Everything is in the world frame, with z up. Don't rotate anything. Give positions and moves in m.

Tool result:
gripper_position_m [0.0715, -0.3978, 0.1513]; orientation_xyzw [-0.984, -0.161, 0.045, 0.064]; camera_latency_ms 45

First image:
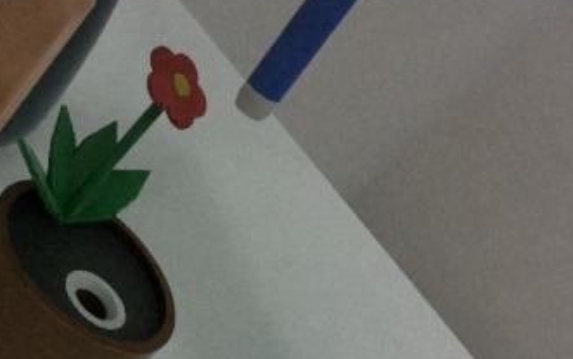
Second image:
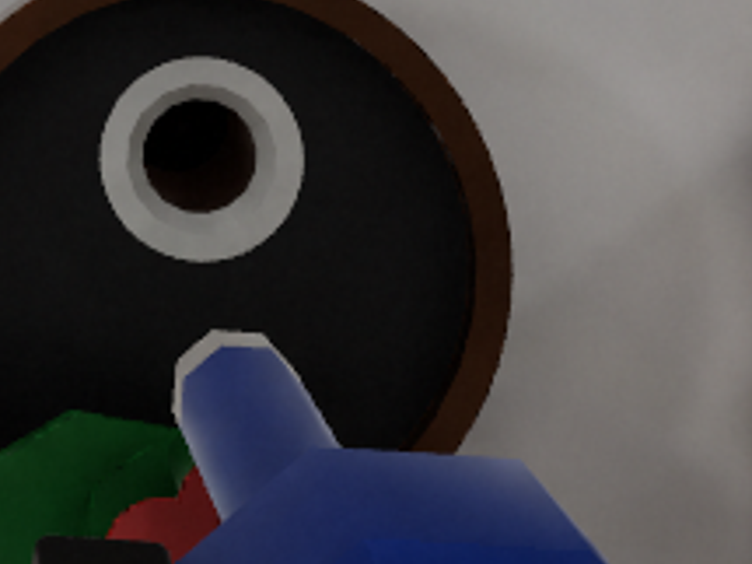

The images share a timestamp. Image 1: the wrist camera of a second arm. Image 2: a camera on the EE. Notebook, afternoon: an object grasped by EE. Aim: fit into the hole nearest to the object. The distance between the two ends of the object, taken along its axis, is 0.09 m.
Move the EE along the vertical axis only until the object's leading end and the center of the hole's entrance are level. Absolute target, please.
[0.0715, -0.3978, 0.0810]
